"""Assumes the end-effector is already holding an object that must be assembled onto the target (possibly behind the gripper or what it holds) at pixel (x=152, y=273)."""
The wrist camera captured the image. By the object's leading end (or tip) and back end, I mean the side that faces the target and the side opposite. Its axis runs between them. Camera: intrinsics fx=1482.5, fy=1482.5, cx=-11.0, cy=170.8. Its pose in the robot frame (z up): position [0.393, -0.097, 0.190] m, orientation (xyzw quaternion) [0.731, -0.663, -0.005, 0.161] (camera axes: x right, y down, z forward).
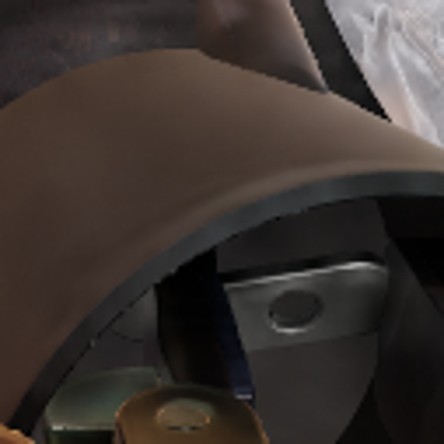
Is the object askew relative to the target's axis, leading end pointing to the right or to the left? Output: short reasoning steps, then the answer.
Leading end at (290, 296)
10 mm back along its center line: (306, 347)
If it were straight, that would be at (327, 326)
The difference has a component of 17.6 px to the left
At about 8.7 px/mm, that's 17.6 / 8.7 = 2.0 mm
Its back end leans asin(2.0 / 10) = 12° that way, so its leading end points to the right
Final answer: Right

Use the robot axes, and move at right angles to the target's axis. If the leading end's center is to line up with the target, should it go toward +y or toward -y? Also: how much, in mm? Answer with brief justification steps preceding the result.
Move to the right ≈ -5.2 mm, along [0.12, -0.99, 0.00]
Move toward the bottom of the picture ≈ 7.8 mm, along [-0.99, -0.12, 0.00]
y: -5.2 × -0.99 + 7.8 × -0.12 = 4.2 mm
Final answer: +y, 4.2 mm

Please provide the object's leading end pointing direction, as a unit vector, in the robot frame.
[0.26, -0.17, -0.95]

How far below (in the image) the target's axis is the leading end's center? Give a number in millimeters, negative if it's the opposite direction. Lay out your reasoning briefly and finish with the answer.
Leading end at (290, 296), target at (152, 273)
Gap along the axis ≈ 33.8 mm
Pushed straight on, it lands at (190, 216)
Its miss has a component of 54.7 px toward the top of the picture
Scale that way ≈ 7.04 px/mm
Offset = 54.7 / 7.04 = 7.8 mm
Final answer: -7.8

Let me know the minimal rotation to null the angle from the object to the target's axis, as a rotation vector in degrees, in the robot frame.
[10, 15, 0]

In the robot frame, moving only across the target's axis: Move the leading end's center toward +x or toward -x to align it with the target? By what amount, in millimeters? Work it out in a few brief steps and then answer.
Move to the right ≈ -5.2 mm, along [0.12, -0.99, 0.00]
Move toward the bottom of the picture ≈ 7.8 mm, along [-0.99, -0.12, 0.00]
x: -5.2 × 0.12 + 7.8 × -0.99 = -8.3 mm
Final answer: -x, 8.3 mm

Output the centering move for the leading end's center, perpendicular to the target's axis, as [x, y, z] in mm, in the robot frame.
[-8.3, 4.1, 0.0]

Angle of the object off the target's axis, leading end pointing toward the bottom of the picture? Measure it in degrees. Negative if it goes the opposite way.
-14

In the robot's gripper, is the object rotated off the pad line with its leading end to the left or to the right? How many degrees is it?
Can't tell exactly from this view: probably between 24 degrees left and 8 degrees right. A closer look or another angle would help.

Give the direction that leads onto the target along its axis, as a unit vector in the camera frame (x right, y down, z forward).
[-0.21, -0.24, 0.95]

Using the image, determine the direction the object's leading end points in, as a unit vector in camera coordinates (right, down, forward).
[0.00, -0.47, 0.88]

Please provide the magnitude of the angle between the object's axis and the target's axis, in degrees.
18 degrees
